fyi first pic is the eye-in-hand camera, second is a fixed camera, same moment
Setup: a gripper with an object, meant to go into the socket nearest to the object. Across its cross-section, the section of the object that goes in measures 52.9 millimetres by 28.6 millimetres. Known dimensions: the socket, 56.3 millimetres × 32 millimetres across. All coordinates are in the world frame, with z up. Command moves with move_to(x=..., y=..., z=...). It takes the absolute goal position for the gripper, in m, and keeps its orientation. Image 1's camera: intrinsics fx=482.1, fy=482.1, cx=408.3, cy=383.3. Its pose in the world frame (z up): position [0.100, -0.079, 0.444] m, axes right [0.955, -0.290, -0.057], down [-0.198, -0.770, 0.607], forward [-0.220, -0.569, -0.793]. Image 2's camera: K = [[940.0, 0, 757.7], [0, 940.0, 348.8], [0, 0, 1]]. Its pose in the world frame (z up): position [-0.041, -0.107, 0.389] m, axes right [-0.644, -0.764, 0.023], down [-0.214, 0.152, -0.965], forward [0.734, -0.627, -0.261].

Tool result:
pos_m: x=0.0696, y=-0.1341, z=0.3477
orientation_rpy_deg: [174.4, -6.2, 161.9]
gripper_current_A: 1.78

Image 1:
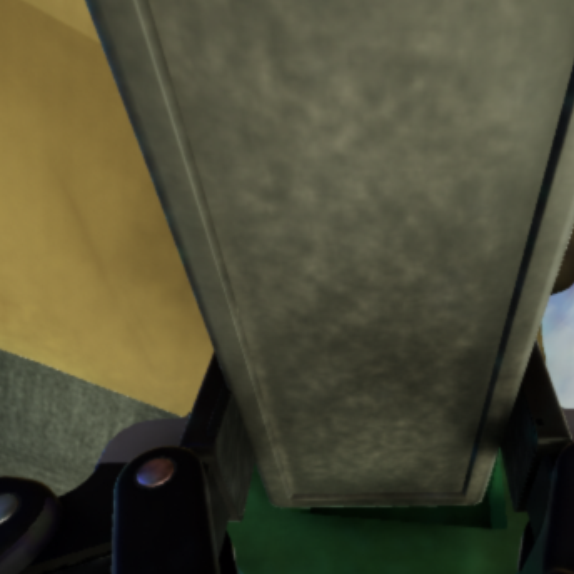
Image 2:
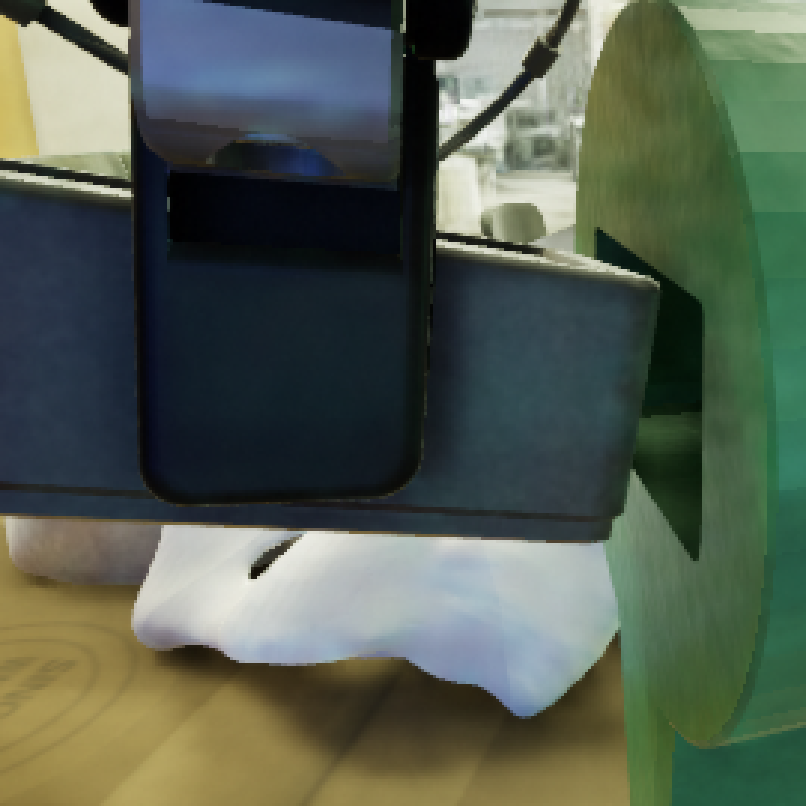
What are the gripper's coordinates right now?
x=0.0696, y=-0.1341, z=0.3477
